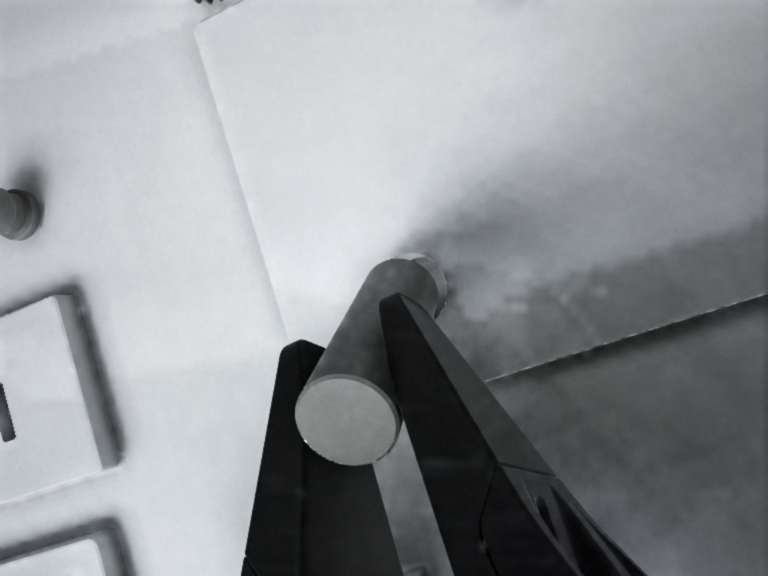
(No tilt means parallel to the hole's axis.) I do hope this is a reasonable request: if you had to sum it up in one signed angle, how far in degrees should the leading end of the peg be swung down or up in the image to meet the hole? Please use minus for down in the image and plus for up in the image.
-24°
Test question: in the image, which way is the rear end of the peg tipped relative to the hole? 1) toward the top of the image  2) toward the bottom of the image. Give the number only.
2
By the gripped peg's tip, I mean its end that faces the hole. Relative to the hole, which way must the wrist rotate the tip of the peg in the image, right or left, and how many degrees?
Right, 4 degrees
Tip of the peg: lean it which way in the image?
Right
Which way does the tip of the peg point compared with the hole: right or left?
Left
